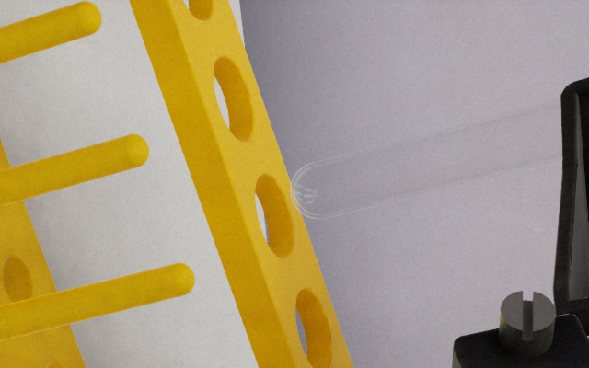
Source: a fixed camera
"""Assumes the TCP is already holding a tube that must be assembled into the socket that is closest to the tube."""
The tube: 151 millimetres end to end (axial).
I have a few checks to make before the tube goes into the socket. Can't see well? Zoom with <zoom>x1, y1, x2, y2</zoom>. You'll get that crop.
<zoom>170, 68, 470, 368</zoom>
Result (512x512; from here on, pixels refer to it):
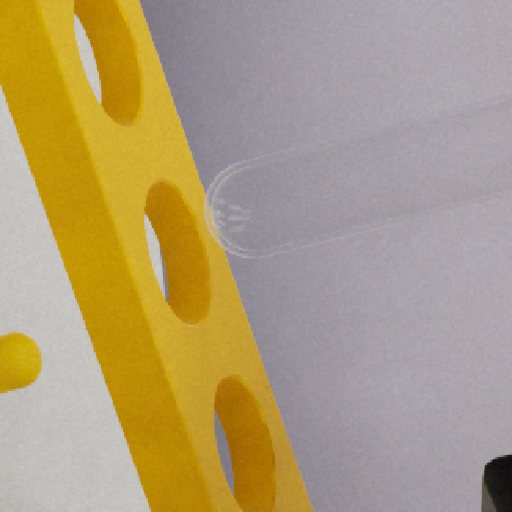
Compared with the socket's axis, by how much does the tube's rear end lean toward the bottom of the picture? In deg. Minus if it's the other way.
0
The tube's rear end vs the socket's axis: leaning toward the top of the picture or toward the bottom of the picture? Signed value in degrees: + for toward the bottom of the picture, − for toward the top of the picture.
0
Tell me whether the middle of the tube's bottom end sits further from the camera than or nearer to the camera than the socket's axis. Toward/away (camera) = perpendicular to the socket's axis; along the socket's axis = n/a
further
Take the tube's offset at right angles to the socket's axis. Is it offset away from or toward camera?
Away
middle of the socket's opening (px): (178, 252)
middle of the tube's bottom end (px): (209, 220)
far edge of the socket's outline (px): (204, 245)
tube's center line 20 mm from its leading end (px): (329, 189)
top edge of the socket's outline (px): (160, 180)
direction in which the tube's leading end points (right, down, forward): [-0.90, 0.23, 0.36]
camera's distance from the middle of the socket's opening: 41.1 cm
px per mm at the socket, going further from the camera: 2.4
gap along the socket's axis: 2.9 mm
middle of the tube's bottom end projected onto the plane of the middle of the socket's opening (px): (191, 224)
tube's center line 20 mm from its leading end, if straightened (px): (329, 189)
